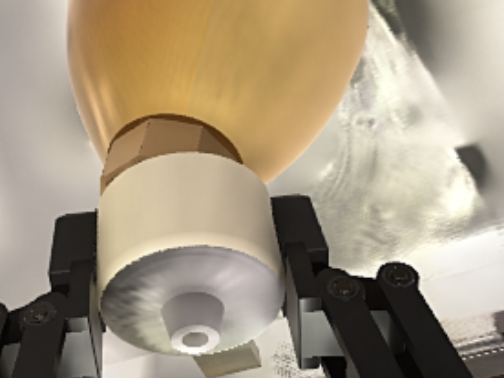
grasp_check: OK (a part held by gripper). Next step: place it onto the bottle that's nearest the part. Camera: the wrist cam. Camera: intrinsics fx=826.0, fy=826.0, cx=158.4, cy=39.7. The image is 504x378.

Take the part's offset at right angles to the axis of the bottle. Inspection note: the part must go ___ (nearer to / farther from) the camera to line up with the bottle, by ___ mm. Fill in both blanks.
Farther from, 6.9 mm

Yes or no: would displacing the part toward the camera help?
No

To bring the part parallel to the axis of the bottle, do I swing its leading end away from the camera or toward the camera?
away

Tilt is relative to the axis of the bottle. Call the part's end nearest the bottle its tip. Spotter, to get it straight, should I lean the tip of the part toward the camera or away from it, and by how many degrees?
Away from the camera, 2°

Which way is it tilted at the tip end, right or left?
left

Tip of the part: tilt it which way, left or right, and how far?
13° to the right

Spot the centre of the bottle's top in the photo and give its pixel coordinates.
[164, 209]

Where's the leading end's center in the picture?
[183, 210]

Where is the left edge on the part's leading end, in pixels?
[97, 203]

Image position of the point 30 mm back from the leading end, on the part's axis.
[194, 335]

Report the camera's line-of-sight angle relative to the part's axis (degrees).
49°

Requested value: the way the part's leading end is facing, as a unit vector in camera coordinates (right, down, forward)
[-0.04, -0.60, 0.80]

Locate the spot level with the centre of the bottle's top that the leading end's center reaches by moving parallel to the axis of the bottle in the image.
[188, 191]
